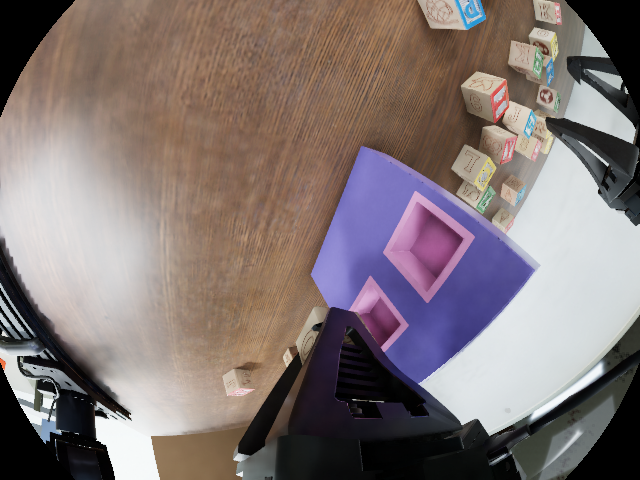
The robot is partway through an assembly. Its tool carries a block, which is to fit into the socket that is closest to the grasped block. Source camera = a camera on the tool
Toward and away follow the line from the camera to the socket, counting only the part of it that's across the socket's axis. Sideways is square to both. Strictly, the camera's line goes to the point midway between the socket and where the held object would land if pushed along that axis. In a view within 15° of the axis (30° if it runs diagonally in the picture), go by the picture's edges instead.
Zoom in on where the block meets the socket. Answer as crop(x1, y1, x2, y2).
crop(290, 270, 490, 470)
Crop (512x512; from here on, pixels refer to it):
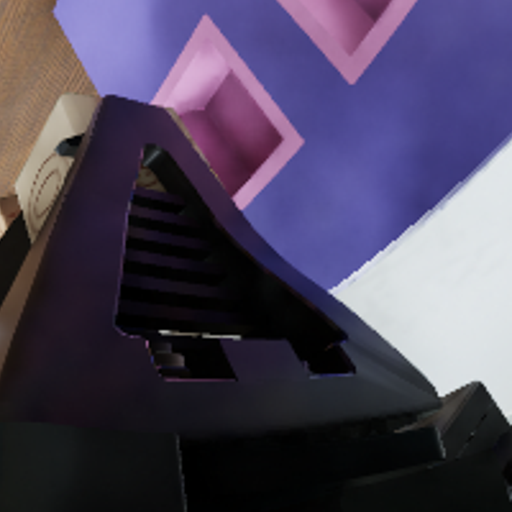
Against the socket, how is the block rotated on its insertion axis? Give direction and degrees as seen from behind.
Anticlockwise 11°
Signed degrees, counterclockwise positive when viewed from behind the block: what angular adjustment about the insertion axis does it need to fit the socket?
-11
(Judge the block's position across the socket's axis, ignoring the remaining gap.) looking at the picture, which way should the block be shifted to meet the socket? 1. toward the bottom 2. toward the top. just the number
2
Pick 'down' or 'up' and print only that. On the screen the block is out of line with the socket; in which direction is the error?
down
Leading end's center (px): (173, 198)
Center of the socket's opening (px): (212, 128)
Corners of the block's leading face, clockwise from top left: (177, 107), (238, 201), (166, 290), (122, 195)
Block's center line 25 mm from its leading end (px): (73, 193)
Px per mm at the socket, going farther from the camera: 2.8
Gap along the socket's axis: 15.2 mm
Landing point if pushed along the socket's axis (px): (222, 182)
